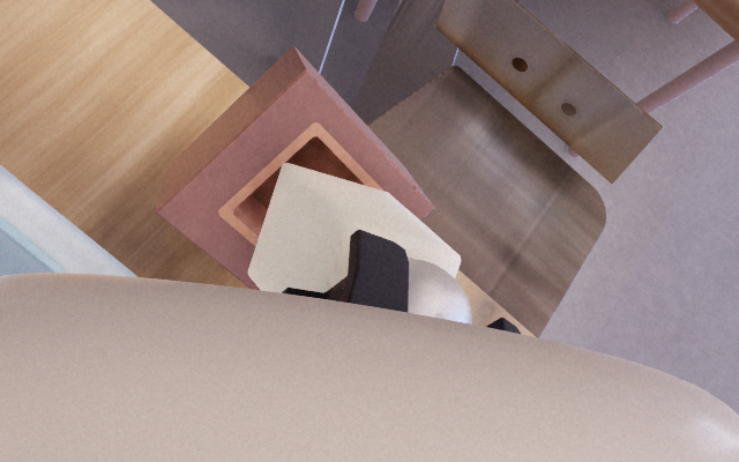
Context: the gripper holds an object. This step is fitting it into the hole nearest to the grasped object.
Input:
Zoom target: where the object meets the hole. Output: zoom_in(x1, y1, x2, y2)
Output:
zoom_in(100, 70, 420, 390)
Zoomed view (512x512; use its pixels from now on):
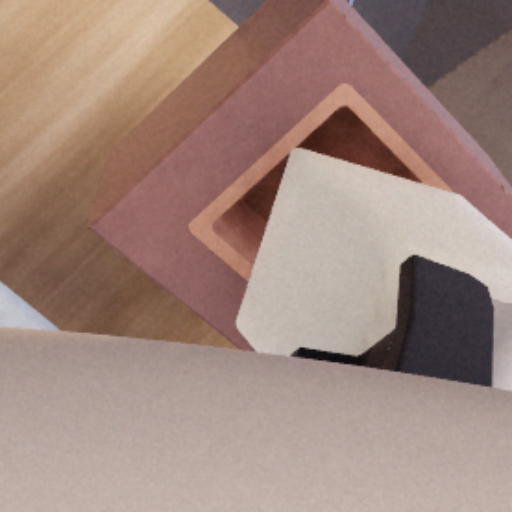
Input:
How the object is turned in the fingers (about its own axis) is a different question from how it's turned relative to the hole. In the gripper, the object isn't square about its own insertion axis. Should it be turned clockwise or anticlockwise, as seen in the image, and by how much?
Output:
clockwise, 18°
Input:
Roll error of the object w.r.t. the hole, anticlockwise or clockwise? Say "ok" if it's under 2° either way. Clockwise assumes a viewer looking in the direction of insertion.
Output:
anticlockwise
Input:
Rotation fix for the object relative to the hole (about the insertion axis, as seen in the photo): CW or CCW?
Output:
CW
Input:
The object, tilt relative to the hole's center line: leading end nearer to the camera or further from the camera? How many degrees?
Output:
6° further
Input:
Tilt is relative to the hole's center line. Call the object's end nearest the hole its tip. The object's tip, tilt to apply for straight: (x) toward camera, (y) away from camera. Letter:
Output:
x
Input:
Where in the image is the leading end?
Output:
(349, 258)
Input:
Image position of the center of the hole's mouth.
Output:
(339, 225)
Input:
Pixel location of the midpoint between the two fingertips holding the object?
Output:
(489, 397)
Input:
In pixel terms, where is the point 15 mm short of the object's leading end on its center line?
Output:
(372, 282)
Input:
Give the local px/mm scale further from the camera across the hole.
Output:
4.5
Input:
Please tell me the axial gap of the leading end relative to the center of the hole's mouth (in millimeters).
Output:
14.7
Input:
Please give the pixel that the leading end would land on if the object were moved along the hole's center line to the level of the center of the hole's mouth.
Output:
(340, 226)
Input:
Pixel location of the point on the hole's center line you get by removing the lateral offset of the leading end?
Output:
(348, 257)
